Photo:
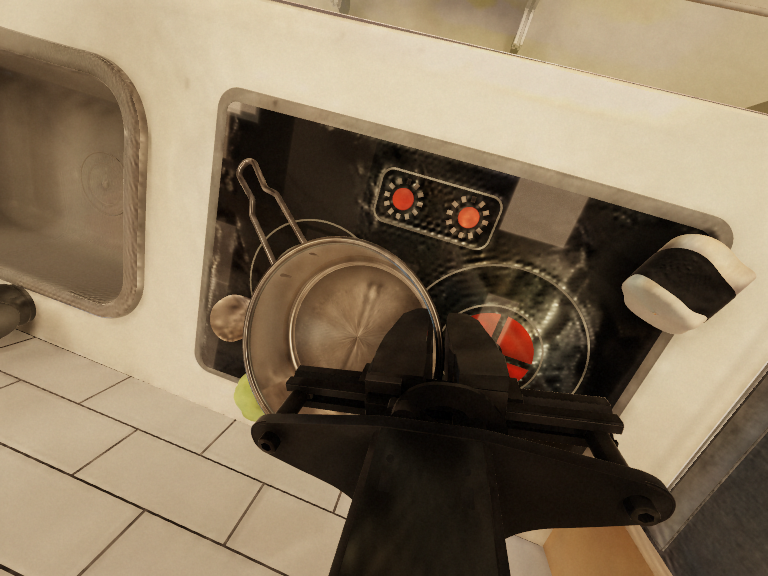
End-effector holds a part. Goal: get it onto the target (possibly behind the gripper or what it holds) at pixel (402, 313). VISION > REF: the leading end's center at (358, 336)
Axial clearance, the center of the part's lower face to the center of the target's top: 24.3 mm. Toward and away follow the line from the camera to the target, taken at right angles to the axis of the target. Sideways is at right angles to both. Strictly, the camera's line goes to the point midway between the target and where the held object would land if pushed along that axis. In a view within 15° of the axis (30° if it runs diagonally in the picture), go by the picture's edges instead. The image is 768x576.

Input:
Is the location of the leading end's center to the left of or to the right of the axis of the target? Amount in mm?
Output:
16.6 mm left

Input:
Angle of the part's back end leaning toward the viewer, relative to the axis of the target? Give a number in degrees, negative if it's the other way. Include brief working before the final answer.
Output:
Leading end at (358, 336)
30 mm back along its center line: (334, 346)
If it were straight, that would be at (339, 363)
The difference has a component of 10.9 px toward the viewer
At about 1.92 px/mm, that's 10.9 / 1.92 = 5.7 mm
Its back end leans asin(5.7 / 30) = 11° that way, so its leading end points away from the viewer
Final answer: 11

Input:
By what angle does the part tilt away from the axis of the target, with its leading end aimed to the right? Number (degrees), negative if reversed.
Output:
11

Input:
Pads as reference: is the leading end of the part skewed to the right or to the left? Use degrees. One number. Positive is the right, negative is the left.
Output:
3

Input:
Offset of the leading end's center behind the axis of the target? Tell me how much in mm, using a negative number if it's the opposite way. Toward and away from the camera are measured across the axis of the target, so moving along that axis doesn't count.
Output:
15.1

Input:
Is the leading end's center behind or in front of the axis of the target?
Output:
Behind
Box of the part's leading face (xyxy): [290, 259, 436, 415]
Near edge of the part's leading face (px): (397, 268)
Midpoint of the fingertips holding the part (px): (439, 334)
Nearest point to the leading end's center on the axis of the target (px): (396, 328)
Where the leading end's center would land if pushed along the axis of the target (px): (368, 321)
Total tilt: 16 degrees
